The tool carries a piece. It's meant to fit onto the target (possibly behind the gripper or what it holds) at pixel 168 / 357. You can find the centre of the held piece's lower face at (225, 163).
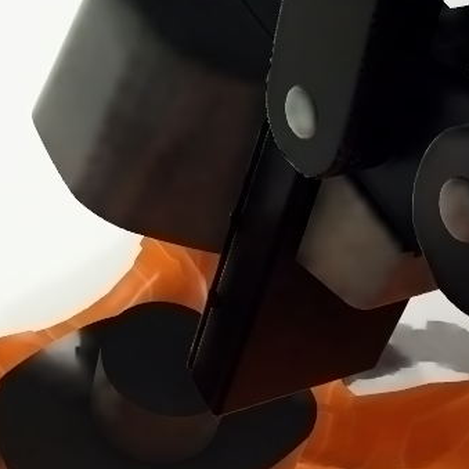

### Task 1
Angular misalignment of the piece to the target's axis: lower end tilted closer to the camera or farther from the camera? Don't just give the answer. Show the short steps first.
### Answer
If it were straight, the piece would be seen about 46° from end-on
It's seen about 59° from end-on
Its tail end leans 59 - 46 = 13° farther from the camera, so its lower end points closer to the camera
Final answer: closer
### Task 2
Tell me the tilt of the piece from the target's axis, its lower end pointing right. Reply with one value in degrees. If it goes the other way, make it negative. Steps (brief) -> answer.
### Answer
Lower end at (225, 163)
10 mm back along its center line: (267, 92)
If it were straight, that would be at (244, 97)
The difference has a component of 20.2 px right
At about 9.63 px/mm, that's 20.2 / 9.63 = 2.1 mm
Its tail end leans asin(2.1 / 10) = 12° that way, so its lower end points left
Final answer: -12
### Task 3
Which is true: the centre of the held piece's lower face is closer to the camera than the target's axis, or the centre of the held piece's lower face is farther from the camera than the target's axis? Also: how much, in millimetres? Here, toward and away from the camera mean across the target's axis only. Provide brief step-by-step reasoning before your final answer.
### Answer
Lower end at (225, 163), target at (168, 357)
Gap along the axis ≈ 34.0 mm
Pushed straight on, it lands at (172, 342)
Its miss has a component of 15.1 px farther from the camera
Scale that way ≈ 6.18 px/mm
Offset = 15.1 / 6.18 = 2.4 mm
Final answer: 2.4 mm farther
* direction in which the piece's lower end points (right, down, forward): [-0.36, 0.71, 0.60]
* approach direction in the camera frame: [-0.10, 0.64, 0.76]
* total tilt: 18°
